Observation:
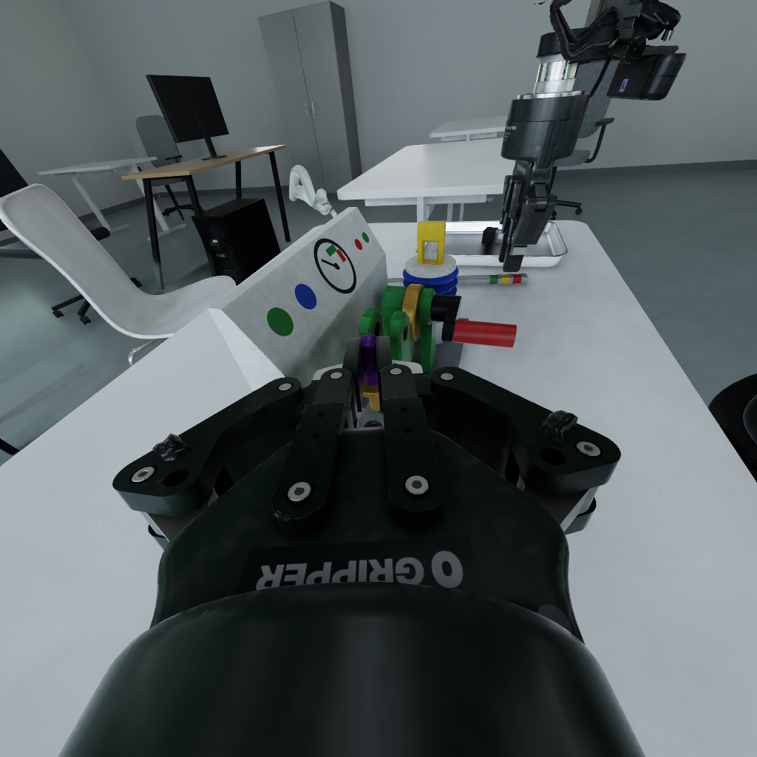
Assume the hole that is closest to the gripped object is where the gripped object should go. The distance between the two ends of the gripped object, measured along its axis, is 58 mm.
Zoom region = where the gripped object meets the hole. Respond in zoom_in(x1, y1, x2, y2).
zoom_in(330, 370, 430, 470)
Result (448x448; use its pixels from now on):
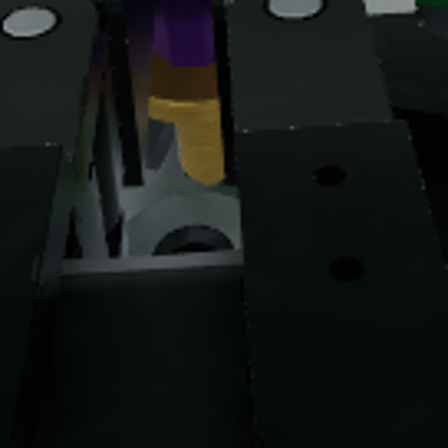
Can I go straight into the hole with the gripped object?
Not yet. Swing the gripped object's upper end 2° away from the camera, pivoting on its leading end. Move the gripped object 4 mm left and 6 mm towards the camera. Then guide it straight in.
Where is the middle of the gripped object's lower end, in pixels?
[209, 172]
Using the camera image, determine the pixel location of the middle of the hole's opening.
[193, 258]
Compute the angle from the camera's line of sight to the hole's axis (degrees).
38
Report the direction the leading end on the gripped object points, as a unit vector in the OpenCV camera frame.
[0.07, 0.71, 0.70]
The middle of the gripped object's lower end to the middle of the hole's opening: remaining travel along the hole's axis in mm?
11 mm
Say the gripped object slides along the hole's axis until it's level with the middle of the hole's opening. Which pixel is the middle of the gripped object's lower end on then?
[217, 222]
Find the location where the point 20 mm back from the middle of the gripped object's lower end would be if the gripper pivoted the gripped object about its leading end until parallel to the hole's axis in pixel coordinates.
[195, 74]
